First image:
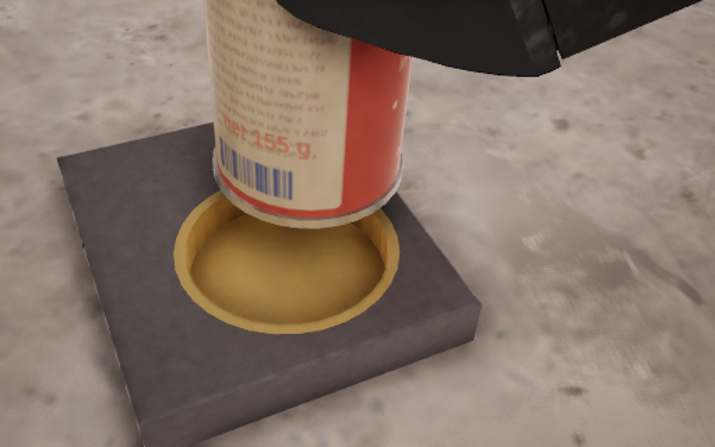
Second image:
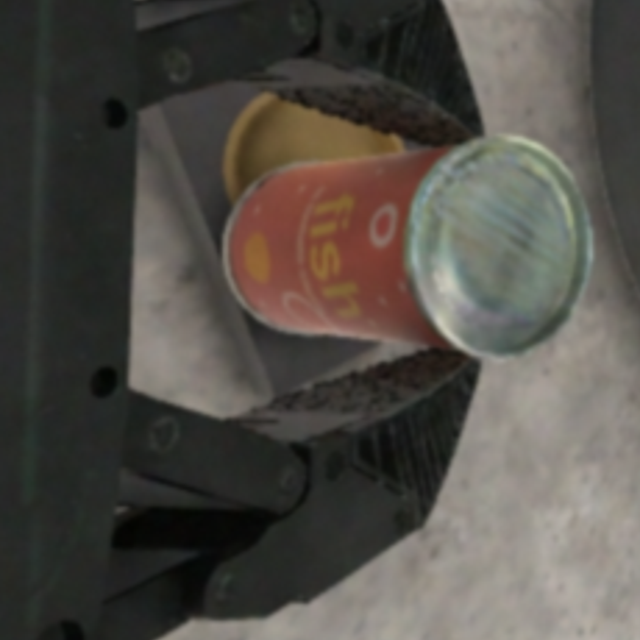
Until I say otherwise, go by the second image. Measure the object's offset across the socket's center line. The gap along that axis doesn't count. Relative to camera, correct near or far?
Far

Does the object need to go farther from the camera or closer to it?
Farther from the camera, by 7.8 mm.

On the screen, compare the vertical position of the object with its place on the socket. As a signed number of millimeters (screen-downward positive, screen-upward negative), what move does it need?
-22.8 mm

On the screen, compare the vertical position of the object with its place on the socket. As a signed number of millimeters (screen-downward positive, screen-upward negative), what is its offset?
+22.8 mm
